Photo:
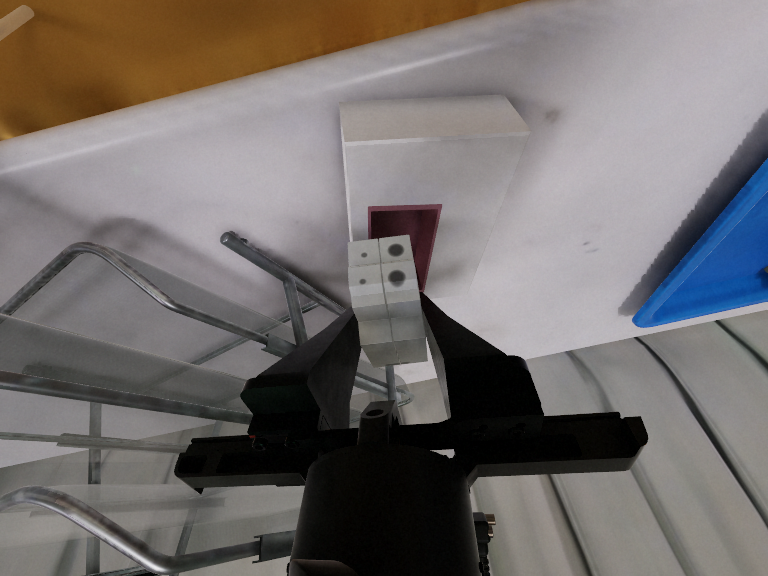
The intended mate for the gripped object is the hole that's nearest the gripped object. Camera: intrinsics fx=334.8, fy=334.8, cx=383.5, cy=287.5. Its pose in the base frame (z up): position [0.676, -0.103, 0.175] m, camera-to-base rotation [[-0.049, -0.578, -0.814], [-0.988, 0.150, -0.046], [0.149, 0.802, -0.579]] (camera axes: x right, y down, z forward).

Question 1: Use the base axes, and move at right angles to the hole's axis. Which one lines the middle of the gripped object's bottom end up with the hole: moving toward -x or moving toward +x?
-x
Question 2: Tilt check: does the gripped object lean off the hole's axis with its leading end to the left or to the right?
right
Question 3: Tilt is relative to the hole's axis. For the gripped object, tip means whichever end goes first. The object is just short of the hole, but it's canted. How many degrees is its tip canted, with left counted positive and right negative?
-4°
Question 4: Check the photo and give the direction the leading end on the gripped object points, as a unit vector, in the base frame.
[0.07, -0.06, -1.00]
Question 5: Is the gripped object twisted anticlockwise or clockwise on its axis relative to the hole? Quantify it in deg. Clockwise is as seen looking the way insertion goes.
10° anticlockwise
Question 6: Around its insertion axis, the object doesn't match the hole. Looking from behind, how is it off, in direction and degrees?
Counter-clockwise by 10°
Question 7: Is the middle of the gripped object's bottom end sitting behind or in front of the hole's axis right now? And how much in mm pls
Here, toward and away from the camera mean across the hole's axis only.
3.7 mm in front
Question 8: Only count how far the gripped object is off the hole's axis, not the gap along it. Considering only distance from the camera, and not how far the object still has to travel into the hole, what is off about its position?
It is too close to the camera
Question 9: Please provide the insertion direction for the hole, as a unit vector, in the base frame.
[0.00, 0.00, -1.00]
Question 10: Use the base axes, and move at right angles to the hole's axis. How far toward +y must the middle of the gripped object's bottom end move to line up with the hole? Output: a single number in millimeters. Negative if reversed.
-10.9
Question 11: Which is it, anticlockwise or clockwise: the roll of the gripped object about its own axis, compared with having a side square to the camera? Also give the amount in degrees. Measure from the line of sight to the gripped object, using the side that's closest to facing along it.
4° anticlockwise
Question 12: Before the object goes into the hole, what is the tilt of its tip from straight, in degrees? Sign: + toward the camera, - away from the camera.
+3°
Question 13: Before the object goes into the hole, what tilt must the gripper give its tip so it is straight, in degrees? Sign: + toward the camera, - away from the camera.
-3°
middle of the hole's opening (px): [400, 256]
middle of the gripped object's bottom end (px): [386, 272]
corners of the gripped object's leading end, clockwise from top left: [347, 241], [408, 230], [416, 296], [370, 303]
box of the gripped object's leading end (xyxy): [347, 230, 416, 303]
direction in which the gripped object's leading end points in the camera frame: [-0.10, -0.85, 0.52]
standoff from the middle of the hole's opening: 12.9 mm
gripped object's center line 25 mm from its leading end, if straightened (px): [393, 306]
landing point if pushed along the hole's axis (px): [383, 256]
